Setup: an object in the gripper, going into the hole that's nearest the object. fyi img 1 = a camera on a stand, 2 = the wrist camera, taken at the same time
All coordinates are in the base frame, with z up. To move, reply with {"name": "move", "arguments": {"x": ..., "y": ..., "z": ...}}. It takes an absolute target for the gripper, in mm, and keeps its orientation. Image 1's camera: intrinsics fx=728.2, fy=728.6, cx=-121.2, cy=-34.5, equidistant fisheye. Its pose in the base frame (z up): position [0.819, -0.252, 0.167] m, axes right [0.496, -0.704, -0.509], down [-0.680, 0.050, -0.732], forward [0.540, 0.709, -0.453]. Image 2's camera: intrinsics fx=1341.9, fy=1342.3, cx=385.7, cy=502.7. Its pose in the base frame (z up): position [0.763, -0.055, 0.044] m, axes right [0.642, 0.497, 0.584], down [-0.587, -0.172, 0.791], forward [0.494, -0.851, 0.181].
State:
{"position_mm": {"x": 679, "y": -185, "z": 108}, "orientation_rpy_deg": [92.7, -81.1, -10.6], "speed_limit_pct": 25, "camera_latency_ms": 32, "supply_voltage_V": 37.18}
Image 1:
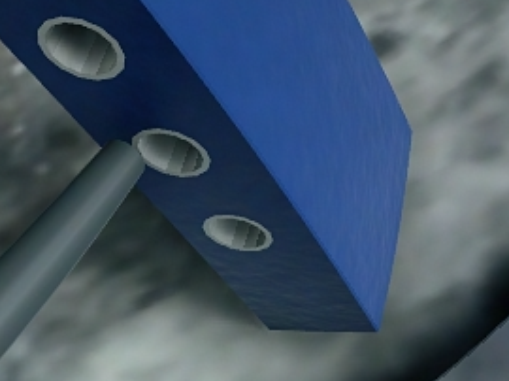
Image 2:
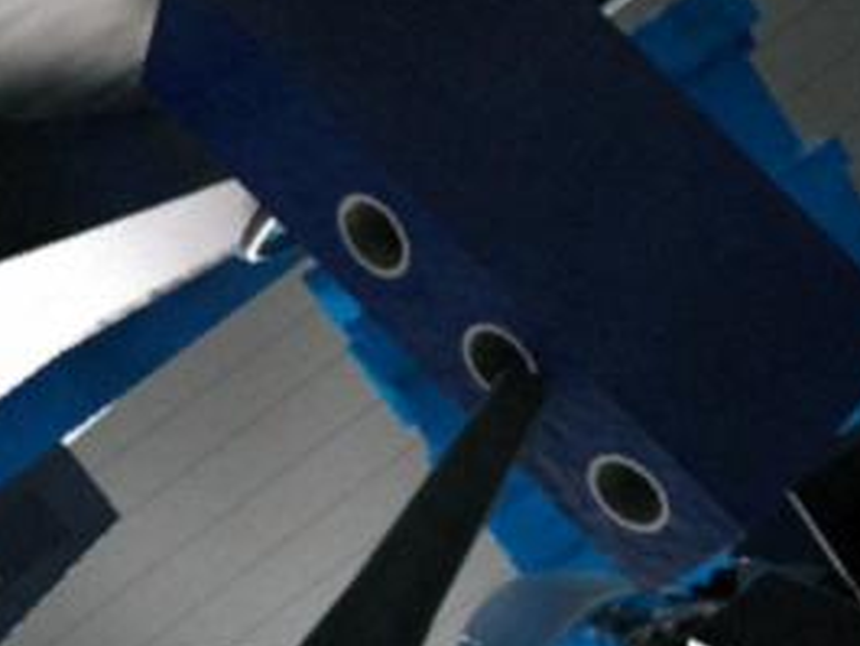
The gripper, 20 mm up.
{"name": "move", "arguments": {"x": 679, "y": -185, "z": 128}}

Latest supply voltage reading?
37.18 V

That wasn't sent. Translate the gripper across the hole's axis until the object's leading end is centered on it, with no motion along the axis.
{"name": "move", "arguments": {"x": 679, "y": -191, "z": 104}}
